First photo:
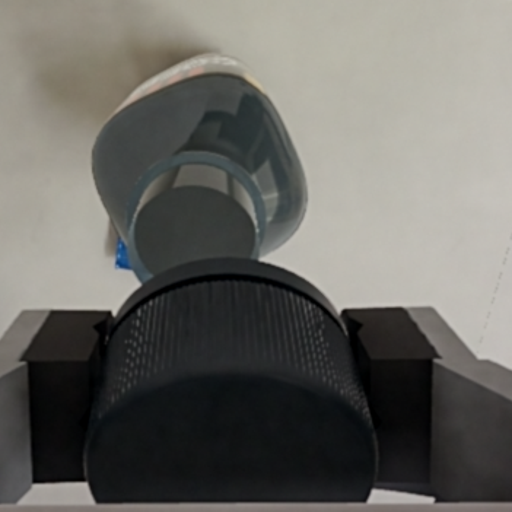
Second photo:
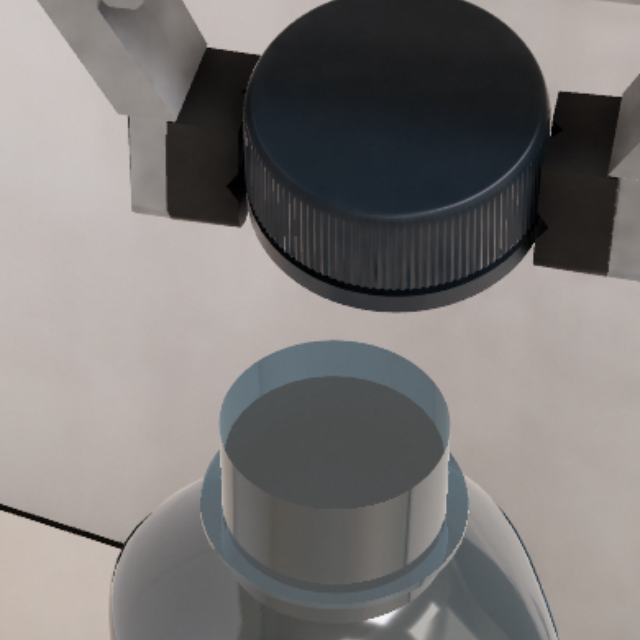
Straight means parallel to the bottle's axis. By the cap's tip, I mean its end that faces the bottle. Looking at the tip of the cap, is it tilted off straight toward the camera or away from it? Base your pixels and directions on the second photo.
Away
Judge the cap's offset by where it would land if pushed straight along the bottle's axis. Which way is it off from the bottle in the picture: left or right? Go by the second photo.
Right
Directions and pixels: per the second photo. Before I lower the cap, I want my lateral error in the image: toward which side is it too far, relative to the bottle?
The right.
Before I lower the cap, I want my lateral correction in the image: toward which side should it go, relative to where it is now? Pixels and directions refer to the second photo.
The left.
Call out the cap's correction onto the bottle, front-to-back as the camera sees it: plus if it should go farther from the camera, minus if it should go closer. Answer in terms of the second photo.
-1.8 mm
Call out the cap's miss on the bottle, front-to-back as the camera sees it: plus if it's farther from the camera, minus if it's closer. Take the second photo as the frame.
+1.8 mm
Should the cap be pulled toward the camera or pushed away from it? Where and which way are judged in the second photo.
pulled
